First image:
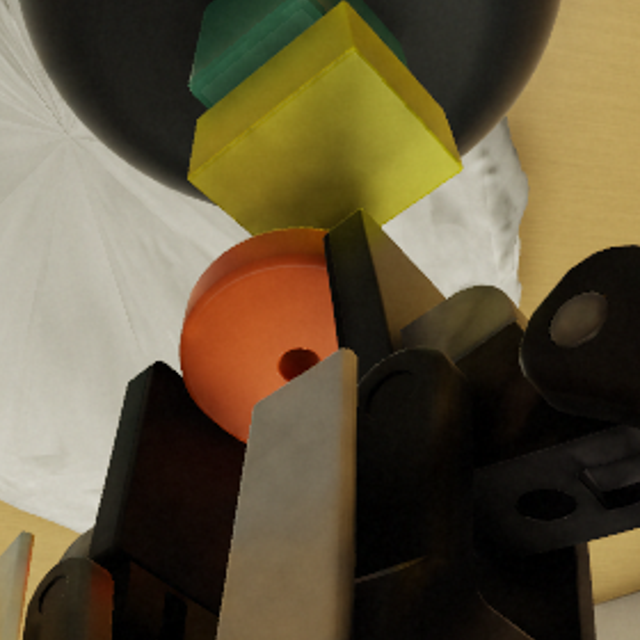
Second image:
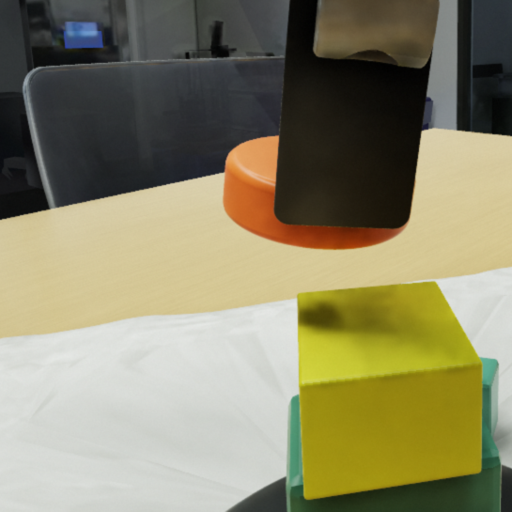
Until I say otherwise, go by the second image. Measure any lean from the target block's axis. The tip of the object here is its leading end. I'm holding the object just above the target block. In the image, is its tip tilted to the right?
No
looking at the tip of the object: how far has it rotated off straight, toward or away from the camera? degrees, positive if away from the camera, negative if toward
+6.3°
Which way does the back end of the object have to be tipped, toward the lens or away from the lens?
Away from the lens
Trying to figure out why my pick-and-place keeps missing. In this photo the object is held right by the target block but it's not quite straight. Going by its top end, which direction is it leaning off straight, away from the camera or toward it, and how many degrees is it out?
Toward the camera, 6.3°
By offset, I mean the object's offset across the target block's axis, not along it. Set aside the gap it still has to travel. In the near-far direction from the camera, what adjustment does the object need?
Move it nearer the camera.
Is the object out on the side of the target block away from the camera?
Yes
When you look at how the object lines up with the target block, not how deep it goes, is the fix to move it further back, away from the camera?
No
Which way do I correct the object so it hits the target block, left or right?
right
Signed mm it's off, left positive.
10.8 mm
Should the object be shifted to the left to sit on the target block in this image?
No
